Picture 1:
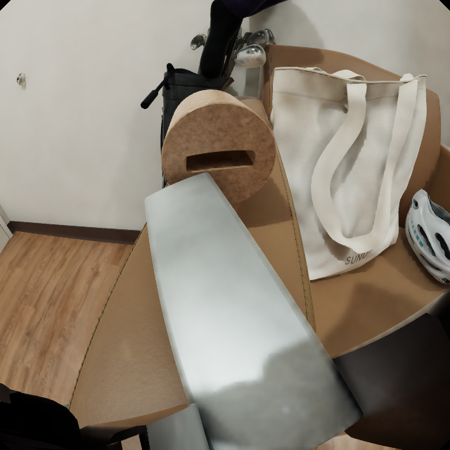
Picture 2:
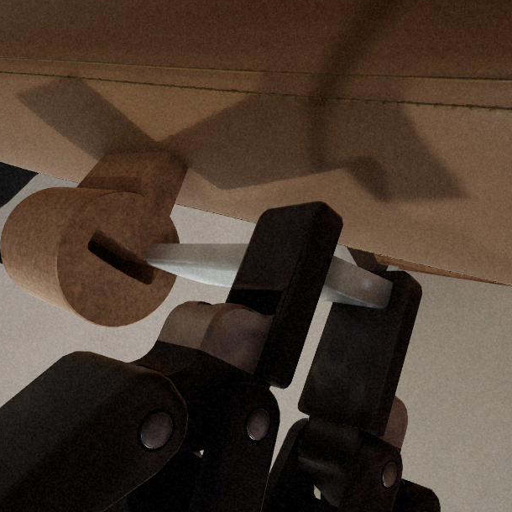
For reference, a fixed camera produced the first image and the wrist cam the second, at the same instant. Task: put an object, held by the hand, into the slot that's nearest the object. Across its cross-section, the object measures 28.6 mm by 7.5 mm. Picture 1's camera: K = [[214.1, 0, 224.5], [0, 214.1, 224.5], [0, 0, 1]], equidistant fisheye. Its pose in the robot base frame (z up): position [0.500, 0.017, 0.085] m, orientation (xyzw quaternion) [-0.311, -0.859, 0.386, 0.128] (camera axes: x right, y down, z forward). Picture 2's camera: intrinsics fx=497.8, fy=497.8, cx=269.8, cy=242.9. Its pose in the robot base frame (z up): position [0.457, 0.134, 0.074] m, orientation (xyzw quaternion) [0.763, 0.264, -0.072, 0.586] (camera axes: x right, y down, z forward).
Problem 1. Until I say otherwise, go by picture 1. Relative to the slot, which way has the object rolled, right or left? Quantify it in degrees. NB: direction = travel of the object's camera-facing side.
10° left
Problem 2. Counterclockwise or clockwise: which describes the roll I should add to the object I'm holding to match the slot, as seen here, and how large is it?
Clockwise, 10°.
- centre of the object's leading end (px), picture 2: (181, 266)
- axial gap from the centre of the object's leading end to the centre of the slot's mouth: 5.9 mm
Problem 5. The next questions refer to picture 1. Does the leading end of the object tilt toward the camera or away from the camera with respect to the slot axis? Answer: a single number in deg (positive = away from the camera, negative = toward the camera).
1
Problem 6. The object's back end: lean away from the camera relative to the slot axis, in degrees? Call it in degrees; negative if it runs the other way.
-1
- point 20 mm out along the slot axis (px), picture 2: (156, 267)
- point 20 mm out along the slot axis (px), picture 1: (227, 185)
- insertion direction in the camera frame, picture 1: [-0.14, -0.66, 0.74]
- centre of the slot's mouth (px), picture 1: (220, 160)
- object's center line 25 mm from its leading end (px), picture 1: (192, 228)
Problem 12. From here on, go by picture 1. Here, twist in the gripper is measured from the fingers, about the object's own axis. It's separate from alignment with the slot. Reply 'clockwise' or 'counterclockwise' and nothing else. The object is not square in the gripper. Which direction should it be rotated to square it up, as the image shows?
clockwise
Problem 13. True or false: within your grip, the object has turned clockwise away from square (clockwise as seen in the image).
False
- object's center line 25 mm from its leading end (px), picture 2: (213, 268)
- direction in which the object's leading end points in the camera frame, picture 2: [-0.57, 0.00, 0.82]
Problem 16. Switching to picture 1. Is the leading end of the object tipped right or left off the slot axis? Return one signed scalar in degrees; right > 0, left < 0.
-13
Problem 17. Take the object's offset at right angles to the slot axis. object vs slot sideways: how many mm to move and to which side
18.3 mm, right
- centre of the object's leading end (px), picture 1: (177, 190)
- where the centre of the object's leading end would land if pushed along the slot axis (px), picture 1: (178, 182)
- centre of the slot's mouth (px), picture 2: (124, 259)
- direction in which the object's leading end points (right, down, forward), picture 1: [-0.35, -0.61, 0.71]
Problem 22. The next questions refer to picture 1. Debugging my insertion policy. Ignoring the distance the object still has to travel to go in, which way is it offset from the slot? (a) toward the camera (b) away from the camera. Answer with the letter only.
b
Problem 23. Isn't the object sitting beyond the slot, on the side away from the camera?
Yes
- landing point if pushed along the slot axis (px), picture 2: (172, 263)
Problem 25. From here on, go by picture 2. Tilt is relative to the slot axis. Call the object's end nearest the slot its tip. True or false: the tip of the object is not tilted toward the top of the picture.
True
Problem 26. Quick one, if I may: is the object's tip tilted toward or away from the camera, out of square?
Away
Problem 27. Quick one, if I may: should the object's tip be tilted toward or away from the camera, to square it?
Toward
